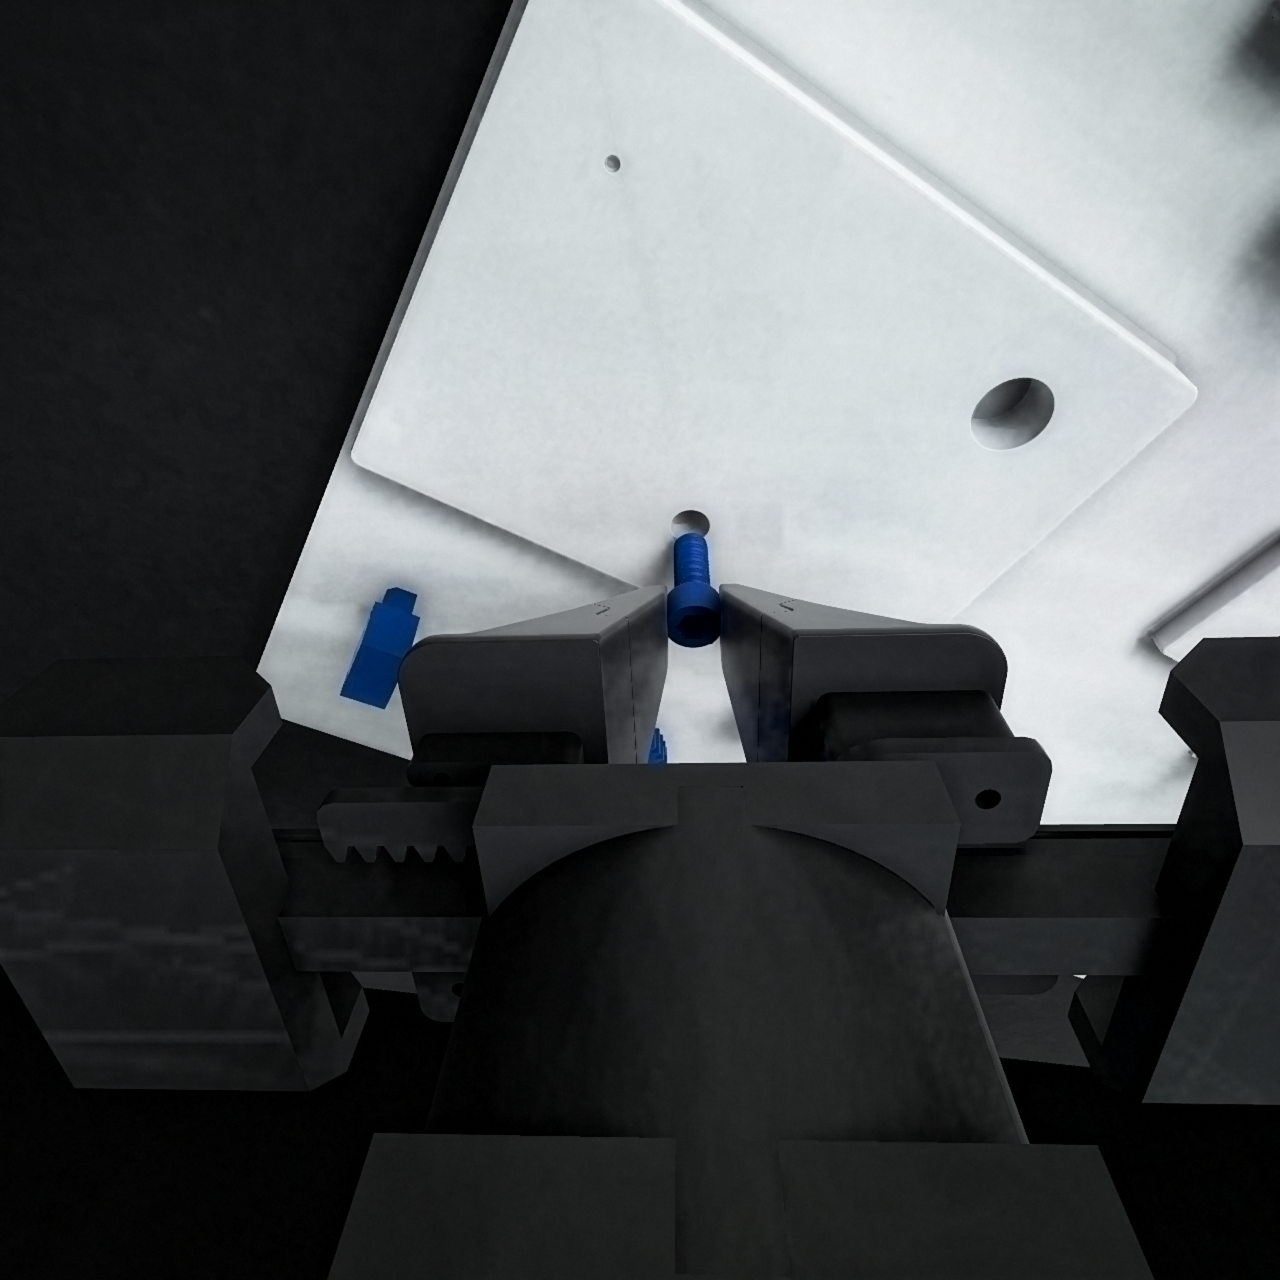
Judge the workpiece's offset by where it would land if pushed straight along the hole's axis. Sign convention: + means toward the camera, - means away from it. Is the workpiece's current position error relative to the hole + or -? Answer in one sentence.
The error is -.
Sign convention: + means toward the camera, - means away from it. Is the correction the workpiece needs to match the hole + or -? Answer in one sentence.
The correction is +.
